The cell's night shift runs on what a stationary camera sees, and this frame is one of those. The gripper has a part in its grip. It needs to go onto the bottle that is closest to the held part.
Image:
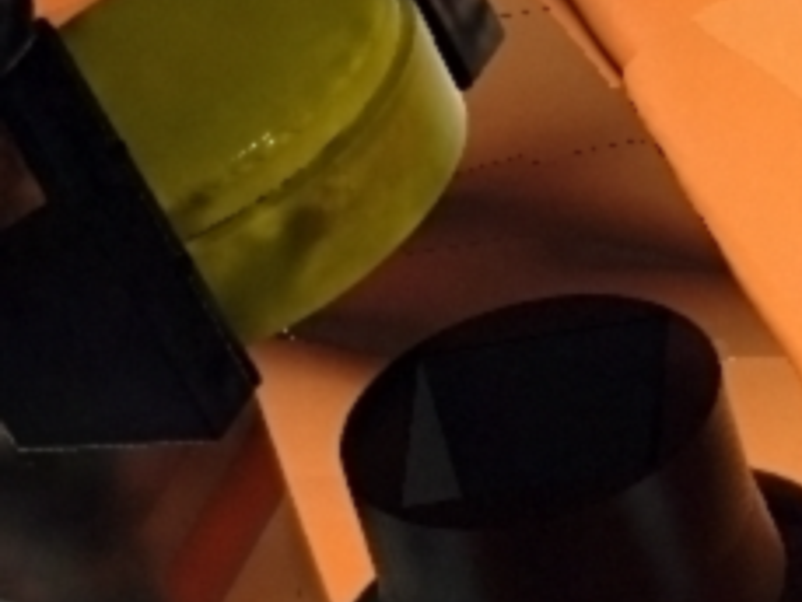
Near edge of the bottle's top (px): (565, 517)
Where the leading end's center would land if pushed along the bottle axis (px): (298, 391)
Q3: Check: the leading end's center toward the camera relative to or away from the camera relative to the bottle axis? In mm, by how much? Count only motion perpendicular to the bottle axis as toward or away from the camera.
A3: Away, 12 mm
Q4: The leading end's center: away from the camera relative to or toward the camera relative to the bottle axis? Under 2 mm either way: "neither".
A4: Away
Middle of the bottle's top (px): (529, 409)
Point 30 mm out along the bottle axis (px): (440, 103)
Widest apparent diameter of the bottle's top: 393 px
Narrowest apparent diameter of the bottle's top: 218 px
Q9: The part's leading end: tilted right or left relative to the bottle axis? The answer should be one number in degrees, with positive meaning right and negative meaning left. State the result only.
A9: 12
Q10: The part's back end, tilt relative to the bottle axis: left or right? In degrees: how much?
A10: Left, 12 degrees
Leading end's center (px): (243, 216)
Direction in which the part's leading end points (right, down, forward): [0.40, 0.76, 0.52]
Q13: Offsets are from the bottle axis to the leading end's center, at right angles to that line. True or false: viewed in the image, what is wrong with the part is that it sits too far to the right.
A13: False
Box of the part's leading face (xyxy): [22, 58, 467, 381]
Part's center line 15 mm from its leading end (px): (156, 72)
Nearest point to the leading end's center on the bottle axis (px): (477, 232)
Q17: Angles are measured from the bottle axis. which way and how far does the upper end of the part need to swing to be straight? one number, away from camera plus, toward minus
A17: -3°
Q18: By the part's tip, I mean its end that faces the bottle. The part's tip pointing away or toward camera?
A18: toward
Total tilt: 13 degrees
